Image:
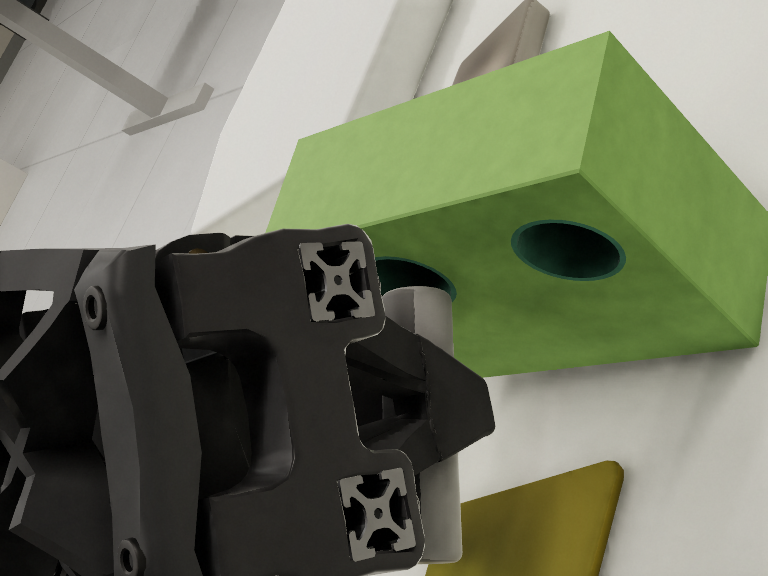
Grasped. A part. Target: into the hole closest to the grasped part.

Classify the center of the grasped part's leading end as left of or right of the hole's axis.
right
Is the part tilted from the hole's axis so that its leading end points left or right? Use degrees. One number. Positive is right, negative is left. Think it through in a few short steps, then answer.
Leading end at (415, 293)
50 mm back along its center line: (422, 520)
If it were straight, that would be at (356, 504)
The difference has a component of 69.4 px right
At about 4.8 px/mm, that's 69.4 / 4.8 = 14.5 mm
Its tail end leans asin(14.5 / 50) = 17° that way, so its leading end points left
Answer: -17
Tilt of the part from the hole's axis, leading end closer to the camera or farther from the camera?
closer
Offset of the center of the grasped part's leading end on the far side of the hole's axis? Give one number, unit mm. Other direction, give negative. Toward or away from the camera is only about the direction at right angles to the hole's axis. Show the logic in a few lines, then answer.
Leading end at (415, 293), hole at (406, 283)
Gap along the axis ≈ 5.6 mm
Pushed straight in, it lands at (421, 272)
Its miss has a component of 14.7 px closer to the camera
Scale that way ≈ 1.97 px/mm
Offset = 14.7 / 1.97 = 7.5 mm
Answer: -7.5
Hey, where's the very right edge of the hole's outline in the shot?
(451, 295)
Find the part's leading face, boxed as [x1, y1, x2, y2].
[380, 283, 450, 303]
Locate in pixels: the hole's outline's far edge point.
(401, 302)
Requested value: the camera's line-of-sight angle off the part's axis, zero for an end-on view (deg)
74°
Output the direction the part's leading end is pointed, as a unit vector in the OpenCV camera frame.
[-0.02, -0.96, 0.28]
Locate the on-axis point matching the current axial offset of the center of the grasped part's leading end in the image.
(400, 304)
